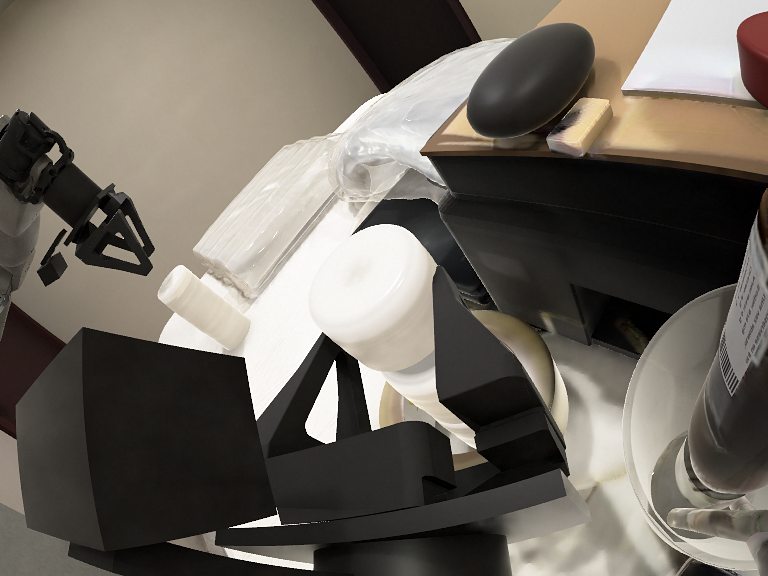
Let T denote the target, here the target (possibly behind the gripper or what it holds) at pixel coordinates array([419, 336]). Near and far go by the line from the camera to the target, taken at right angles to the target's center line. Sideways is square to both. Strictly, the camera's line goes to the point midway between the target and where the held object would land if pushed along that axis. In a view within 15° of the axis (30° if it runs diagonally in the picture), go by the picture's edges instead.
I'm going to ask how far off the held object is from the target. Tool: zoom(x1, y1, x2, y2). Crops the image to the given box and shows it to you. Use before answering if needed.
zoom(260, 170, 490, 400)
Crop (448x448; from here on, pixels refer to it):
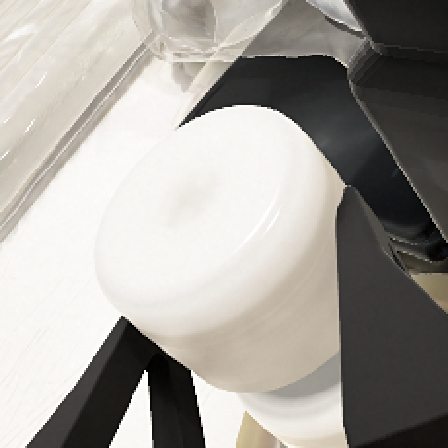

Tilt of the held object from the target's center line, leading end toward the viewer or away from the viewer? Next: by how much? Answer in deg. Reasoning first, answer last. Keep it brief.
Leading end at [273, 285]
30 mm back along its center line: [199, 210]
If it were straight, that would be at [198, 206]
The difference has a component of 4.0 px toward the viewer
At about 2.72 px/mm, that's 4.0 / 2.72 = 1.5 mm
Its upper end leans asin(1.5 / 30) = 3° that way, so its leading end points away from the viewer
Answer: away, 3°
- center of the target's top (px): [310, 324]
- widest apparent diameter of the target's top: 203 px
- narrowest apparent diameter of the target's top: 146 px
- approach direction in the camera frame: [0.54, 0.59, 0.60]
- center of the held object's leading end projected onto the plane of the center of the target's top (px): [310, 324]
